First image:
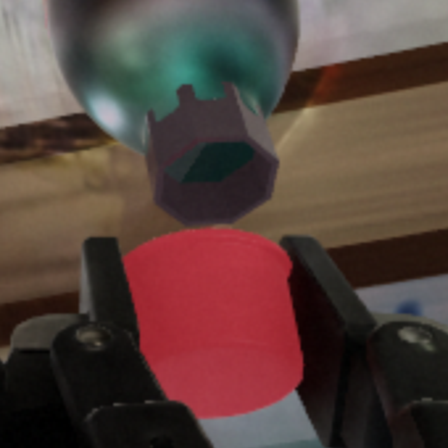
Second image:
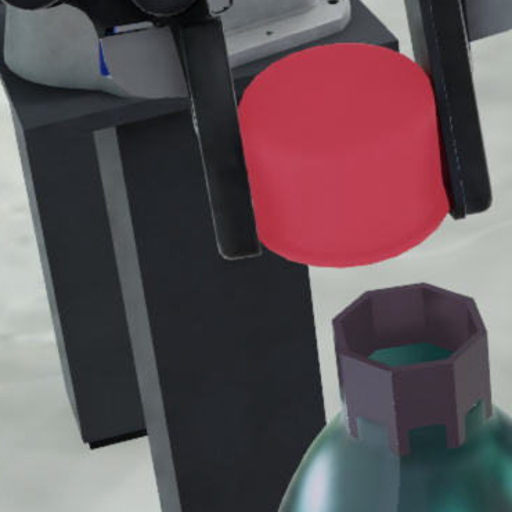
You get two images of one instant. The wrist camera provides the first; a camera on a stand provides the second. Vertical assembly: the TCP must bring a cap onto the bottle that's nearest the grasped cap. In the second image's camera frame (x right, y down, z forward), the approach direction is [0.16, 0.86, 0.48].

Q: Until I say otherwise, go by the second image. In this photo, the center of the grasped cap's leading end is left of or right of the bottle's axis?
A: Left

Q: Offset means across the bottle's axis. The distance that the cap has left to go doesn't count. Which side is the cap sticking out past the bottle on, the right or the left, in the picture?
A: left

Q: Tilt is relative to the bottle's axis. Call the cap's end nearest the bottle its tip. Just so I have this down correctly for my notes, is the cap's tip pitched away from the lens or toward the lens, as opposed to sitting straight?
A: Away

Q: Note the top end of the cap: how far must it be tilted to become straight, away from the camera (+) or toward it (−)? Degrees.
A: 10°

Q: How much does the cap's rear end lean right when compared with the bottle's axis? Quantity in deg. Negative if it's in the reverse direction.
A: -2

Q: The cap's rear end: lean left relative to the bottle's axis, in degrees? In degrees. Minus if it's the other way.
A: +2
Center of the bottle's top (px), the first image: (215, 183)
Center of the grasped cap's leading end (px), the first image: (199, 279)
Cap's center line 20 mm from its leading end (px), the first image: (212, 380)
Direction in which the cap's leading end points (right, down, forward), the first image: [0.01, -0.80, 0.60]
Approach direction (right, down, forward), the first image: [-0.04, -0.69, 0.72]
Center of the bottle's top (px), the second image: (407, 325)
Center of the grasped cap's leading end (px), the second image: (348, 200)
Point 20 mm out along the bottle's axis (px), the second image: (398, 223)
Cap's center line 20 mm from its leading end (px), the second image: (334, 101)
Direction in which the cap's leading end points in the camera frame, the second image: [0.21, 0.76, 0.62]
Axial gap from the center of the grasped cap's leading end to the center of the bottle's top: 25.6 mm
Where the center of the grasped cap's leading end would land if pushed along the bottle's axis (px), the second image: (360, 331)
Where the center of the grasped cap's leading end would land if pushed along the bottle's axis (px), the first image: (177, 184)
